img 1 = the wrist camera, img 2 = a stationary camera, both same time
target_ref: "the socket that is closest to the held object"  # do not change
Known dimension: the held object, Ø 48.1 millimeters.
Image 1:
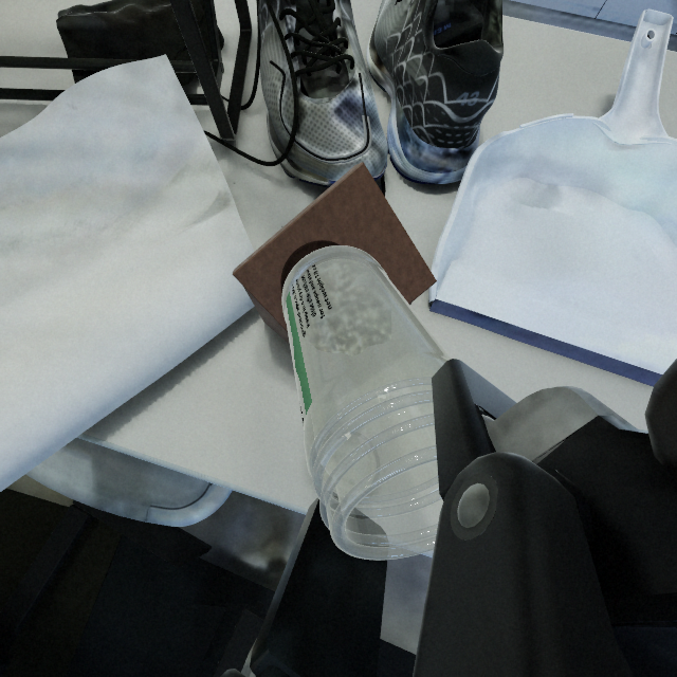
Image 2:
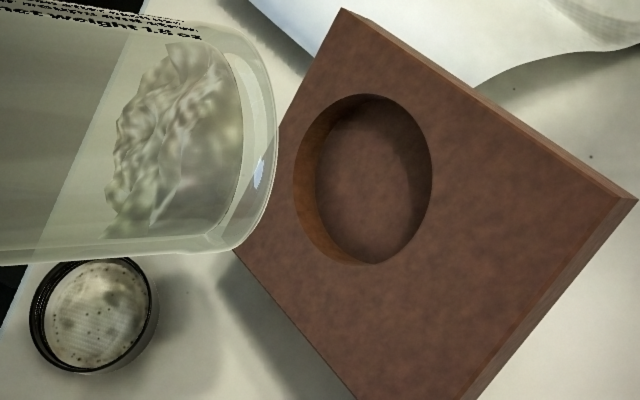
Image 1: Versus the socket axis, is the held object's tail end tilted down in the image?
yes

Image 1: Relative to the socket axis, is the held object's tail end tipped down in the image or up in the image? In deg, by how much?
down, 14°

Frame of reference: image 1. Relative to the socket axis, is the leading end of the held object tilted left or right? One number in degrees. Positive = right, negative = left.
1

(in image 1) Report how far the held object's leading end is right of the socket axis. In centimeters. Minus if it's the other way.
-0.42

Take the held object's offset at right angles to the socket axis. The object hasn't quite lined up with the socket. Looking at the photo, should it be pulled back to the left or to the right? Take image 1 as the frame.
It should be pulled back to the right.

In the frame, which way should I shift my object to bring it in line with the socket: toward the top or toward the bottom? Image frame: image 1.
bottom

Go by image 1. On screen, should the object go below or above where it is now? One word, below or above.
below
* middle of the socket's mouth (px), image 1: [322, 282]
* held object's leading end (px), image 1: [335, 295]
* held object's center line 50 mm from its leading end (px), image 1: [365, 365]
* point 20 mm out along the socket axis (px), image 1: [328, 290]
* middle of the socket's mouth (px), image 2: [356, 179]
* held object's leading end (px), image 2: [222, 140]
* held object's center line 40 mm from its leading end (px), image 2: [20, 132]
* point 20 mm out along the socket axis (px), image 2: [310, 175]
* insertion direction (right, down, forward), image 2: [0.64, 0.03, 0.76]
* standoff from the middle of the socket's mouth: 5.36 cm
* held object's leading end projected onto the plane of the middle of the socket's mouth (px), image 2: [367, 160]
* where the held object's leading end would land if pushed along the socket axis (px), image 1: [314, 274]
